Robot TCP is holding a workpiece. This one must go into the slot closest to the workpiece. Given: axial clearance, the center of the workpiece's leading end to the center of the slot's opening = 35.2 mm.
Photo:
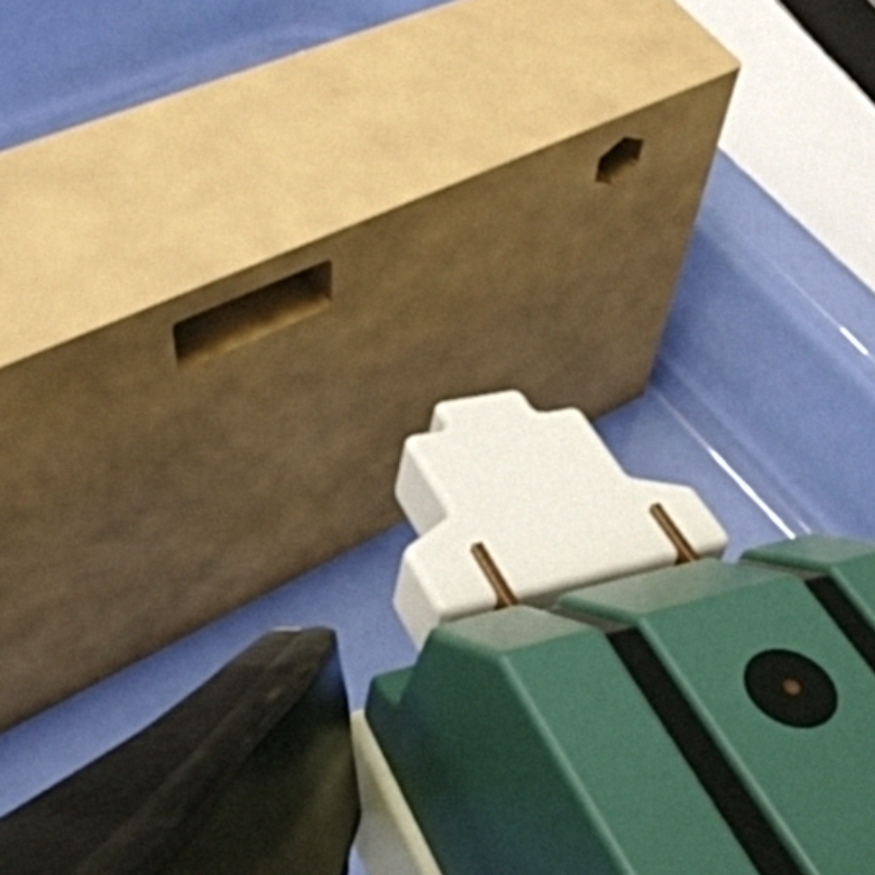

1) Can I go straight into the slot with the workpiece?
Not yet. Tilt the workpiece's rear end 5° right and 13° away from the camera, pivoting on its leading end. Roll it 12° counterclockwise, as seen from its rear end. Move the workpiece 0.011 m left and 0.012 m away from the camera. Then slide it straight in.
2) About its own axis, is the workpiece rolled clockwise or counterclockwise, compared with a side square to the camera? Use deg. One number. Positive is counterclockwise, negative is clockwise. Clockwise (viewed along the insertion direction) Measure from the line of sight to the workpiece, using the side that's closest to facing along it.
-34
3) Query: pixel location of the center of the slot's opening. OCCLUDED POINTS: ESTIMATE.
(255, 314)
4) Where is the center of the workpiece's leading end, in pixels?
(470, 422)
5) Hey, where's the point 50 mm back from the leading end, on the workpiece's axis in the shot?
(720, 808)
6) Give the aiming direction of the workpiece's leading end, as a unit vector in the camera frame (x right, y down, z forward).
[-0.48, -0.65, 0.59]
